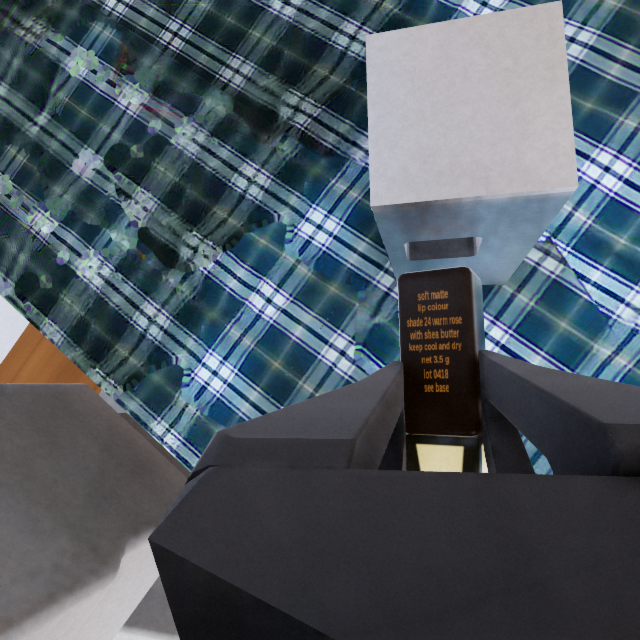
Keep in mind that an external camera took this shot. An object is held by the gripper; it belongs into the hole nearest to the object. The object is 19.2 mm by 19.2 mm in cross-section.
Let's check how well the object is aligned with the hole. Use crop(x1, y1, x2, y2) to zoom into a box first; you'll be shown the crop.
crop(250, 180, 610, 540)
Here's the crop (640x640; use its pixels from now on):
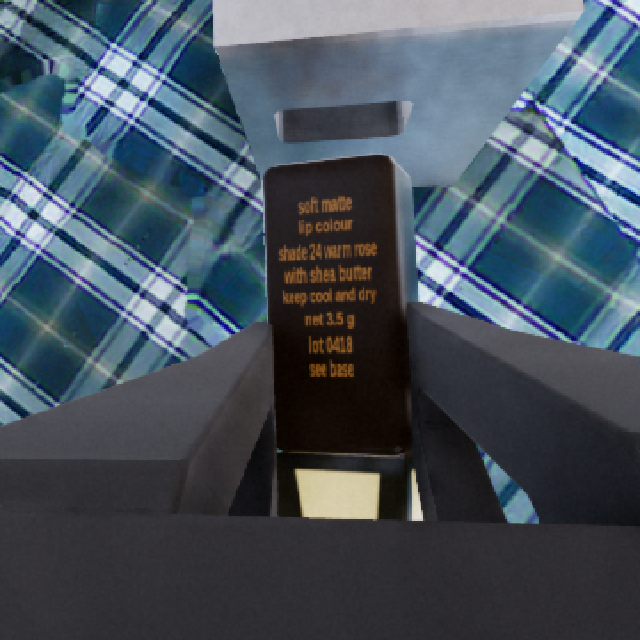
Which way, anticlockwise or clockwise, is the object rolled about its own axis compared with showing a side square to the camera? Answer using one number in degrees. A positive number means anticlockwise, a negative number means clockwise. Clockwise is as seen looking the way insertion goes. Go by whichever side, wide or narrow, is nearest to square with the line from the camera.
+13
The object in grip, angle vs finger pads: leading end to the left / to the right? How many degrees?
0°
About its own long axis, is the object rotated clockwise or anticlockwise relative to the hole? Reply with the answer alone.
anticlockwise
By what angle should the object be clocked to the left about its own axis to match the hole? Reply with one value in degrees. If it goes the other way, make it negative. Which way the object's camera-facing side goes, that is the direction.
-14
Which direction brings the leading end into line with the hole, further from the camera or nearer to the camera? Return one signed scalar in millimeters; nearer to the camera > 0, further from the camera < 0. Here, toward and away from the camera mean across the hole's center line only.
-3.6
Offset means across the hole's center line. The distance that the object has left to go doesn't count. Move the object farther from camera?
Yes
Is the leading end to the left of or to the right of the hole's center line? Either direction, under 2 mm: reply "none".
none
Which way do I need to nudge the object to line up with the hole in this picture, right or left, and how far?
Right, 0.8 mm
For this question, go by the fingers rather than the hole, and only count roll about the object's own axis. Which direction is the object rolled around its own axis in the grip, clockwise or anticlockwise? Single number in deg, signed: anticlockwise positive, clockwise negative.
+15
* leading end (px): (338, 168)
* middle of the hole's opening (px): (341, 123)
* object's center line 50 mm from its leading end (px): (353, 504)
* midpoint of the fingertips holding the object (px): (337, 353)
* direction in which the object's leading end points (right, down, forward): [-0.02, -0.99, 0.11]
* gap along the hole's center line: 7.9 mm
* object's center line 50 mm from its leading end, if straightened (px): (354, 506)
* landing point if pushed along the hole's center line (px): (335, 118)
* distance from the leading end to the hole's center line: 3.7 mm
